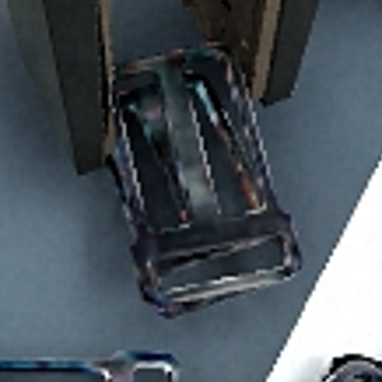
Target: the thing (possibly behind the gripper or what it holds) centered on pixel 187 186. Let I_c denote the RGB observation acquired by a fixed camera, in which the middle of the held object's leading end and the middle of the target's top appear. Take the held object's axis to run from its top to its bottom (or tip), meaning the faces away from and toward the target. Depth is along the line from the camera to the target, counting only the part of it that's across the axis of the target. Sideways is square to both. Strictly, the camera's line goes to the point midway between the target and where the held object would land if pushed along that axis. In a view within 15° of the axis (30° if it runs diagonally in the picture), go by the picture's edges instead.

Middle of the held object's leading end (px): (191, 173)
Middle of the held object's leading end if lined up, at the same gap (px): (192, 171)
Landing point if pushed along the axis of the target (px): (185, 188)
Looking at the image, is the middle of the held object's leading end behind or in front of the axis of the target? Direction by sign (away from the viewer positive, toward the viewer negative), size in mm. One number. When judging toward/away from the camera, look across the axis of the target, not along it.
0
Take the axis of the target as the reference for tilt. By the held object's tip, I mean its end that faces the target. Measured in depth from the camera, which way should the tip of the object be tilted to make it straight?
Toward the camera
